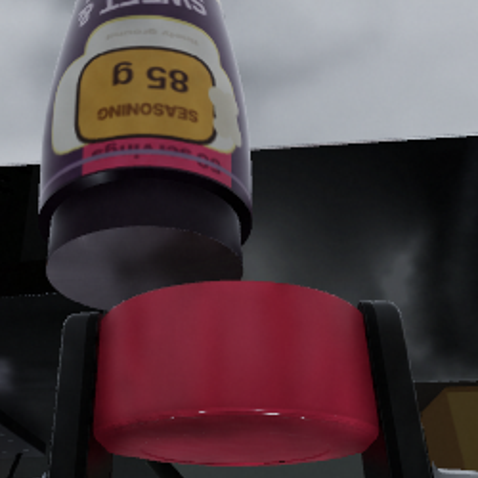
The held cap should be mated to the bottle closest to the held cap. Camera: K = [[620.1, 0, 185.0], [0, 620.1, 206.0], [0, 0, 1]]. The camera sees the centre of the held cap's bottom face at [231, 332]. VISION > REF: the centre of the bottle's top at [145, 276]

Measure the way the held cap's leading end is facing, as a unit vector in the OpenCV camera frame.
[0.01, -0.86, 0.51]
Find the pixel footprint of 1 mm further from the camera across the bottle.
2.1
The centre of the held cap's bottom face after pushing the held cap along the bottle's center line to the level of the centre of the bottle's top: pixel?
[225, 255]
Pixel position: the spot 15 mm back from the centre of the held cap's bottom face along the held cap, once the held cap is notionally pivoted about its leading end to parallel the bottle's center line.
[236, 413]
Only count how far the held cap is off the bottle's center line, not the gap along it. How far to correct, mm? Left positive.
16.9 mm
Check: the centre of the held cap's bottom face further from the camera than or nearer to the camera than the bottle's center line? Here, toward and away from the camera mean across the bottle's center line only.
Nearer
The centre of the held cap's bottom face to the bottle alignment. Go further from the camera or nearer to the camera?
Further
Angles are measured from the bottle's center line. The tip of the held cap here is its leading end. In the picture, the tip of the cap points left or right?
right
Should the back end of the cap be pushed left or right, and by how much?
Right, 2°
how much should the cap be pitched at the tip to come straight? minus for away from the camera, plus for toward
-2°
